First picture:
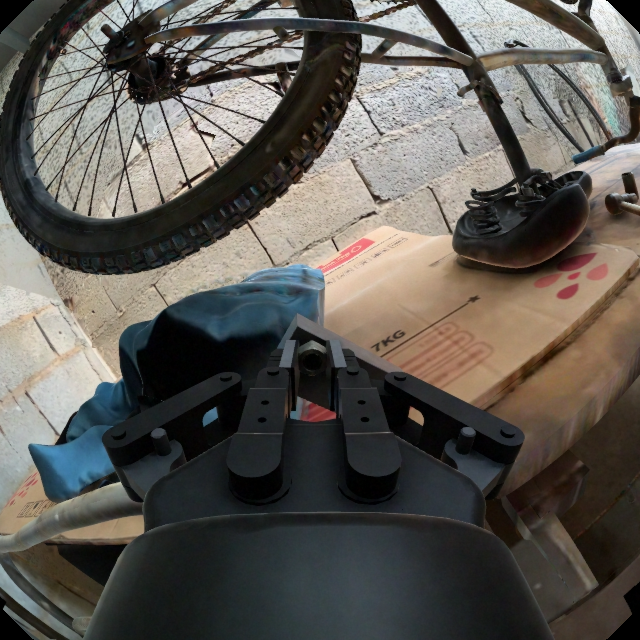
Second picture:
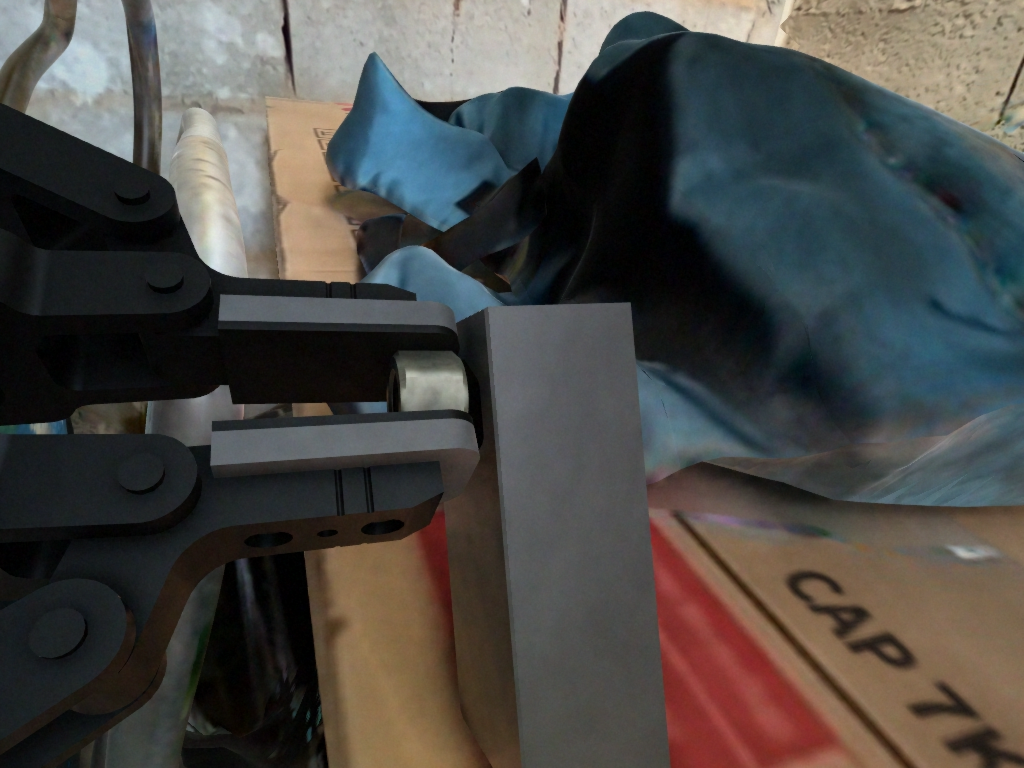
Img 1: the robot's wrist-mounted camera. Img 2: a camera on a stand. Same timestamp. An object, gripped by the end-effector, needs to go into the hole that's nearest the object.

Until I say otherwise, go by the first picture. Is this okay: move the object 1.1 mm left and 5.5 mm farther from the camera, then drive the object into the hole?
No. Tilt the object's tail end 3° right, pivoting on its leading end. Then make that move, and guide it straight in.
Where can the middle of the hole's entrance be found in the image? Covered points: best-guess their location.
[311, 361]
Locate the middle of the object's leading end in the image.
[312, 354]
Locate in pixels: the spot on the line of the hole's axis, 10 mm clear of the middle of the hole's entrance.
[312, 368]
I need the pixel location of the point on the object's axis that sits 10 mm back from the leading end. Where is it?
[312, 361]
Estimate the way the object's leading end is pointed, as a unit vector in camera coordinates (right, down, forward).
[-0.03, -0.26, 0.96]
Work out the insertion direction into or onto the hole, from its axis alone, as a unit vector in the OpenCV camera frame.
[-0.09, -0.28, 0.96]
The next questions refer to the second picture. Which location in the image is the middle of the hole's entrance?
[467, 411]
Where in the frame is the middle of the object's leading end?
[457, 398]
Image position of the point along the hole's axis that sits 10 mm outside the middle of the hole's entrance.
[412, 416]
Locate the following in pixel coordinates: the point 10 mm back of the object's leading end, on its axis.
[399, 400]
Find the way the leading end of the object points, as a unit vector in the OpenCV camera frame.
[0.94, -0.02, 0.34]
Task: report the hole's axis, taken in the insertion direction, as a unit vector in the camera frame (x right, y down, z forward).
[0.93, -0.07, 0.35]
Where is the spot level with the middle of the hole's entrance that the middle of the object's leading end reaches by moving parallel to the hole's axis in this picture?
[474, 397]
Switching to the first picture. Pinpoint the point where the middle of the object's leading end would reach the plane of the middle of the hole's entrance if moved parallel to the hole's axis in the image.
[311, 352]
